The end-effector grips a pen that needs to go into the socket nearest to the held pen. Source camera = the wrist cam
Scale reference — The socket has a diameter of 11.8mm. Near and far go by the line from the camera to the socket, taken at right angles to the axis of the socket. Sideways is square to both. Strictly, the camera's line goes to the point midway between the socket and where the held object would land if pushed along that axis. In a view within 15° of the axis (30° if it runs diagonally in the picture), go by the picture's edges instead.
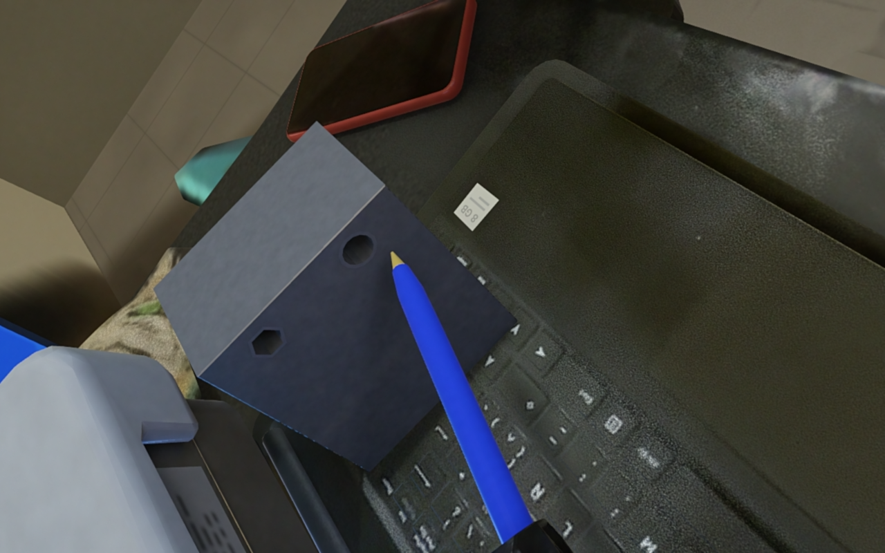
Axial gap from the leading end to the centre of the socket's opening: 1.0 cm
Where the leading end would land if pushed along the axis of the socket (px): [378, 238]
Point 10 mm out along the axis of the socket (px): [371, 264]
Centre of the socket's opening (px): [358, 249]
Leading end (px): [392, 252]
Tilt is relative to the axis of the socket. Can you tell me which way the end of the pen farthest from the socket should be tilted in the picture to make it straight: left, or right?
Right
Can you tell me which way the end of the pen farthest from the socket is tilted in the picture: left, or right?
Left
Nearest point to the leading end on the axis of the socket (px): [371, 264]
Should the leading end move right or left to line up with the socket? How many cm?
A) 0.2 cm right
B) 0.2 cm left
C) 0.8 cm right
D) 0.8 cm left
D
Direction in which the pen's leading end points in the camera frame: [-0.30, -0.61, 0.73]
